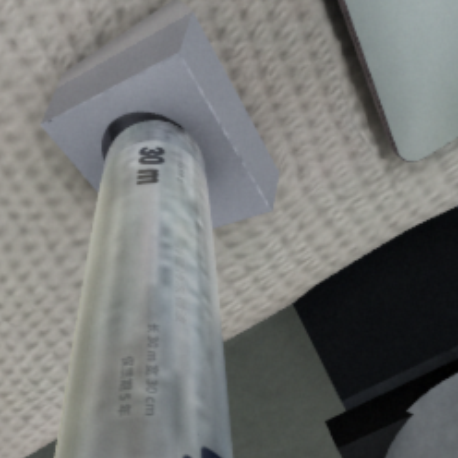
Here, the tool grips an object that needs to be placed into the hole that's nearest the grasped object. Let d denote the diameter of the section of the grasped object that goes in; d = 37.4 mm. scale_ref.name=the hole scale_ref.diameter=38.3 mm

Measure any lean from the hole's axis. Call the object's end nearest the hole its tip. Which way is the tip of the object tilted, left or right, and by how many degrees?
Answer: Left, 7 degrees

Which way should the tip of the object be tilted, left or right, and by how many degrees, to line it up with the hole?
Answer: Right, 7 degrees

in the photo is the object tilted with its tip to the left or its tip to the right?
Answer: left

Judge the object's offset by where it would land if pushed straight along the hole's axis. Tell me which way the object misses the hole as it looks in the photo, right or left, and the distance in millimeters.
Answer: Right, 2.8 millimeters

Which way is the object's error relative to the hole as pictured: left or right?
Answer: Right

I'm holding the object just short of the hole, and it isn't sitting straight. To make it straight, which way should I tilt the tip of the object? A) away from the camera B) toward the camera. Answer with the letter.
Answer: B

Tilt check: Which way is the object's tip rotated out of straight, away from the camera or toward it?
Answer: The tip is rotated 19° away from the camera.
